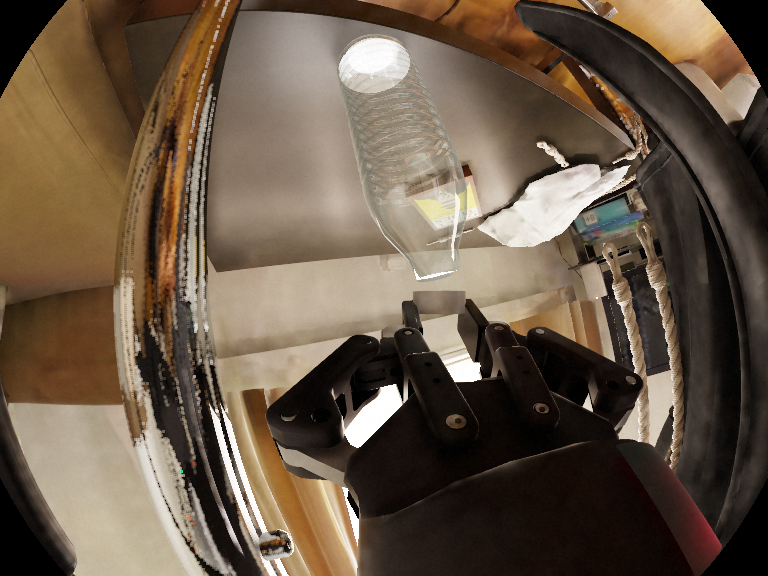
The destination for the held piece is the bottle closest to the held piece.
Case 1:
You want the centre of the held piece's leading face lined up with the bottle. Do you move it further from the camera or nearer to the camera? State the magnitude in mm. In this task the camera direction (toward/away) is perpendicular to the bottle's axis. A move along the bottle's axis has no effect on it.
Can't tell exactly from this view: probably between 17.0 mm nearer and 4.0 mm nearer. A closer look or another angle would help.
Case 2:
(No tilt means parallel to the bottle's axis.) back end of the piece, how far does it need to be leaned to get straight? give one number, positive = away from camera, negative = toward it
-5°
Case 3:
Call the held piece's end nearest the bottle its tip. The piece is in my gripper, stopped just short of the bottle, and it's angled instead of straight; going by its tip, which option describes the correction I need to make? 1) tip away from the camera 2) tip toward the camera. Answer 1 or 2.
1
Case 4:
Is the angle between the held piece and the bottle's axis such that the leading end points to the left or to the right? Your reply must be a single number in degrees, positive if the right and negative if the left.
14
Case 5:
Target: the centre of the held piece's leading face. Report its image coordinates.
(439, 291)
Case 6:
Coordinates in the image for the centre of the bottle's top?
(439, 275)
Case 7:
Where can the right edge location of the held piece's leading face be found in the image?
(465, 291)
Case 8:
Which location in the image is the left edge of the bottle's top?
(416, 281)
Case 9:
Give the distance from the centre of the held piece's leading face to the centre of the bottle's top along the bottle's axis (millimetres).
7.5 mm
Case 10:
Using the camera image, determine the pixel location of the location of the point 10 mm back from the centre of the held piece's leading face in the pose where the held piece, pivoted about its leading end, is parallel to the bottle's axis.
(443, 308)
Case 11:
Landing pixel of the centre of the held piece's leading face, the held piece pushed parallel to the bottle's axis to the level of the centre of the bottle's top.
(435, 278)
